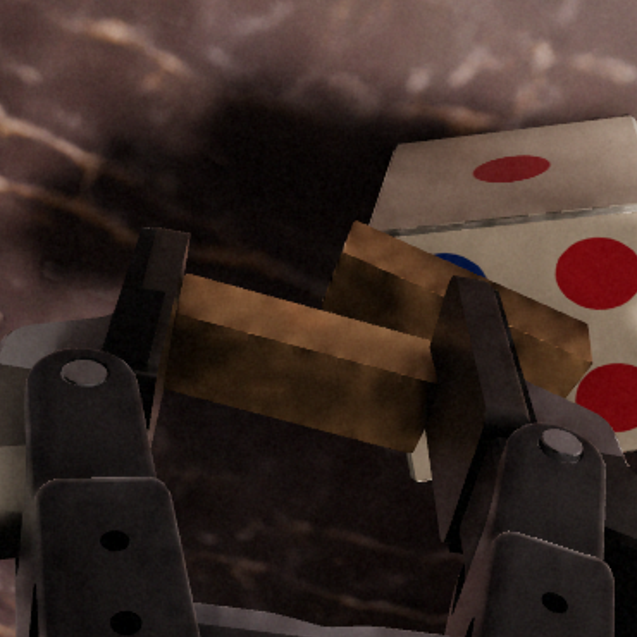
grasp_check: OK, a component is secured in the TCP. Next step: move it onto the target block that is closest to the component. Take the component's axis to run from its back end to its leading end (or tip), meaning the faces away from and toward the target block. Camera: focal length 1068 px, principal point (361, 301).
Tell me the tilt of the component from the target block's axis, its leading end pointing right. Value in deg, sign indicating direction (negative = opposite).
-10
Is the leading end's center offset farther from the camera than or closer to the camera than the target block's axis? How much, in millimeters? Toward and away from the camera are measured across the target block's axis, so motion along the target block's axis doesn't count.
1.0 mm closer
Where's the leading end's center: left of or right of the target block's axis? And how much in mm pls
24.7 mm left
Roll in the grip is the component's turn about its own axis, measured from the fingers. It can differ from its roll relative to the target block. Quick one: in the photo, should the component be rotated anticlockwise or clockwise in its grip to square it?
It should be rotated anticlockwise in its grip.
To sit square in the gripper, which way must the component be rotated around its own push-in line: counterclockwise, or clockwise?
It must be rotated counterclockwise, by 7 degrees.
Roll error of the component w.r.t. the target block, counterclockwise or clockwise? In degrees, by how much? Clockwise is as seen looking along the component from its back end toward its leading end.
4° counterclockwise
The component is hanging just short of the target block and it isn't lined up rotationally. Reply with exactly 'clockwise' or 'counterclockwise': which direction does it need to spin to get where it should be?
clockwise
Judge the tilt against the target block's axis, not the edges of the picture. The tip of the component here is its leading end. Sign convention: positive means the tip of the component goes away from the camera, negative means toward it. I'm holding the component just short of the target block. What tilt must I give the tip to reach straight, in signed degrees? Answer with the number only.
-4
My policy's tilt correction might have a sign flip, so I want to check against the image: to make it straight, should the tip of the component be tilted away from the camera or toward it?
The tip should be tilted toward the camera.
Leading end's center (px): (299, 340)
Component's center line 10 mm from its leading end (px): (300, 370)
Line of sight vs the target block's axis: 28°
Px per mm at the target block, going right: 5.8
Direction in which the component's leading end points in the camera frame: [-0.06, -0.42, 0.91]
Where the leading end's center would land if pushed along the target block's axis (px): (316, 297)
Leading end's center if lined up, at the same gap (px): (449, 383)
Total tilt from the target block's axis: 11°
